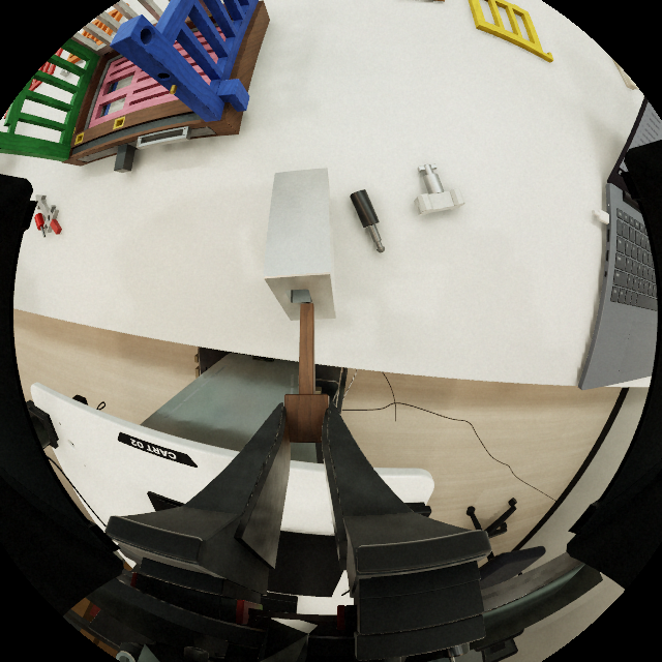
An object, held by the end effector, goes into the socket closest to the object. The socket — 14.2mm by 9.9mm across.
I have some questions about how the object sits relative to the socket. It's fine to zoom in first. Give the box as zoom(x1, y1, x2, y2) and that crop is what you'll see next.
zoom(220, 250, 350, 380)
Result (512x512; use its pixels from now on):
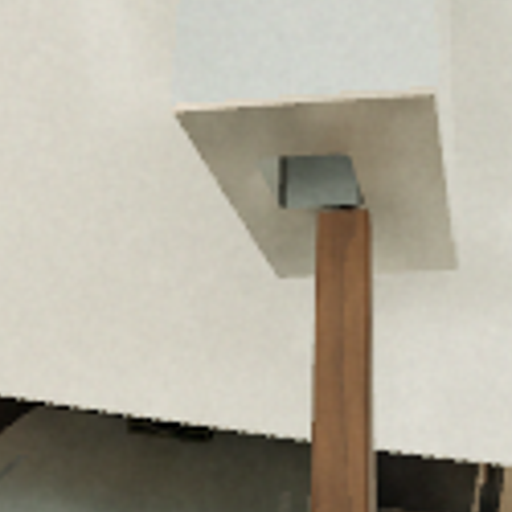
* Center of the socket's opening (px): (312, 182)
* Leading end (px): (345, 216)
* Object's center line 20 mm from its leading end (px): (344, 387)
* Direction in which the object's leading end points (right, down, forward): [-0.02, -0.96, 0.27]
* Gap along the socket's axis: 0.9 mm
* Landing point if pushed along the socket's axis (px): (345, 209)
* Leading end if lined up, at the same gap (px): (311, 190)
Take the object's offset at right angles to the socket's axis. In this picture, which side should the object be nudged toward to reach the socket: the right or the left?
It should be nudged toward the left.
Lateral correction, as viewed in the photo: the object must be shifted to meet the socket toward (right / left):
Left
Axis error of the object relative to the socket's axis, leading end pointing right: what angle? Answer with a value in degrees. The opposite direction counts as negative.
1
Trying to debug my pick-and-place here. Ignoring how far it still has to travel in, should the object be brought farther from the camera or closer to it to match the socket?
Closer
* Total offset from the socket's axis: 8.7 mm
